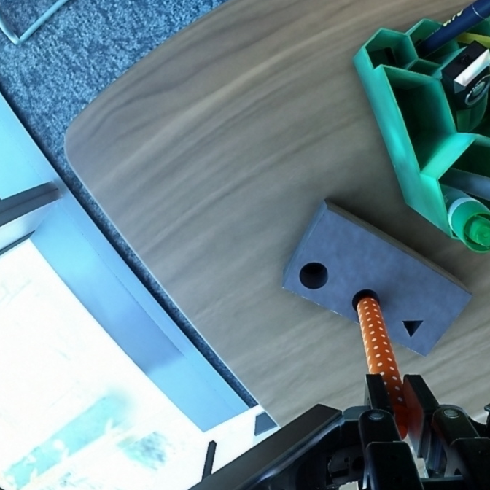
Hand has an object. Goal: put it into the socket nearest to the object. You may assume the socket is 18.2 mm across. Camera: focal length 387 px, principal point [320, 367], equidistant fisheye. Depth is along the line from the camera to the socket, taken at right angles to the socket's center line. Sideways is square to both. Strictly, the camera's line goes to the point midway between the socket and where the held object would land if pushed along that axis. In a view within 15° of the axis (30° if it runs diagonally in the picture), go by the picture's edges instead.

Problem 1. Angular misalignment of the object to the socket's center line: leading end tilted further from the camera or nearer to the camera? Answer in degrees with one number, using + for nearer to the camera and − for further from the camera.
-1.2
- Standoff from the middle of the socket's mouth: 1.0 mm
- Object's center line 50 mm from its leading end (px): [377, 346]
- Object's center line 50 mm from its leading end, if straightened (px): [382, 346]
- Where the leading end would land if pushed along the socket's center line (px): [367, 305]
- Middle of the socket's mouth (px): [365, 302]
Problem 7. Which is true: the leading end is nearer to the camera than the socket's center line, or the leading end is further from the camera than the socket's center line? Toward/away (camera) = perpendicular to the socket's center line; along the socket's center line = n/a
Further
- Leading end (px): [367, 306]
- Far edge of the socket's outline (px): [370, 313]
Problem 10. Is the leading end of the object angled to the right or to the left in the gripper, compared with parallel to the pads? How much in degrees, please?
Left, 0.8°
